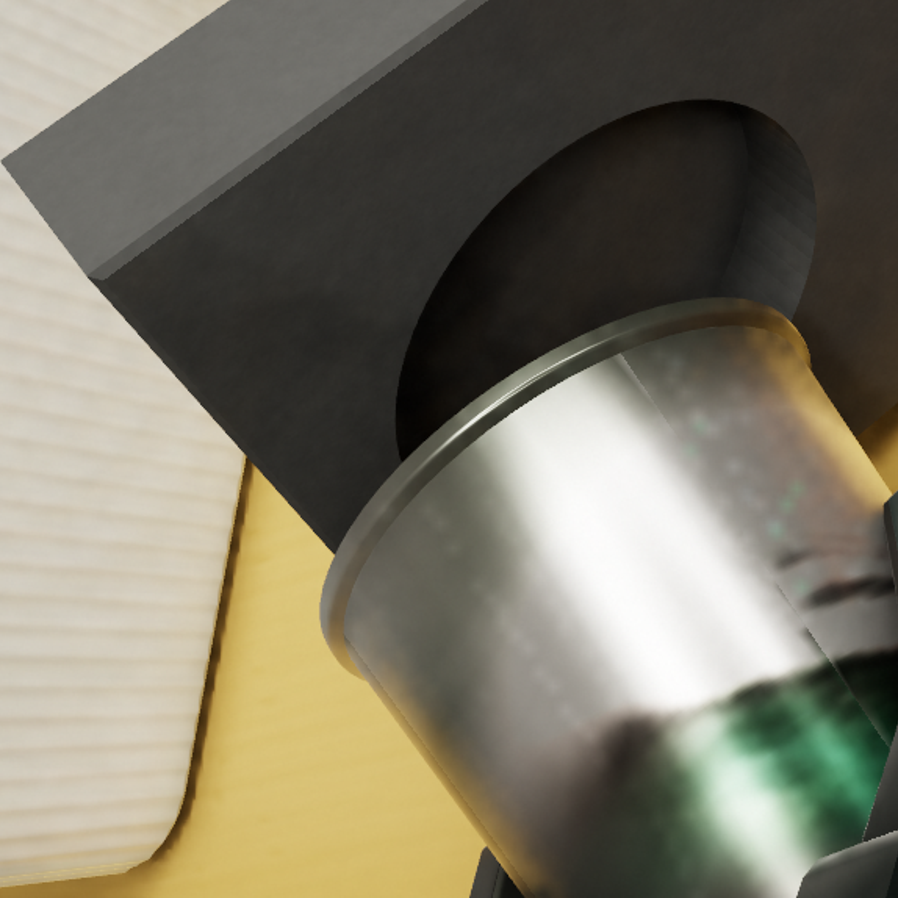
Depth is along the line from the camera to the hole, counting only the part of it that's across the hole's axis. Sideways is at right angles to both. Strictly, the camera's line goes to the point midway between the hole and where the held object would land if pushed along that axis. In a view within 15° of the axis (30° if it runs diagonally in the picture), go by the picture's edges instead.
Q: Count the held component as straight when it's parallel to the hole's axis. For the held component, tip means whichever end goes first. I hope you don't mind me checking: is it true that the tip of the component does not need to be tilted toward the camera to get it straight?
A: Yes
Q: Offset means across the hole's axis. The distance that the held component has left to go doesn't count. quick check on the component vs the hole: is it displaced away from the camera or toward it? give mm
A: toward the camera, 7 mm
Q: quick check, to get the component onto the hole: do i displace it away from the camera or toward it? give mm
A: away from the camera, 7 mm
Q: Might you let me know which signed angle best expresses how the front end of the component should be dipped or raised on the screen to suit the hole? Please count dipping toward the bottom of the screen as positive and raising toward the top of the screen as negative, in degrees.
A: +8°
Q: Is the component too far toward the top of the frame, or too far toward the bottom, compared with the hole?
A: Too far toward the bottom
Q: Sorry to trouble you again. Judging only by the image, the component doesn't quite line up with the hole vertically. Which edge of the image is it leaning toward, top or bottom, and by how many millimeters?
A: Bottom, 19 mm
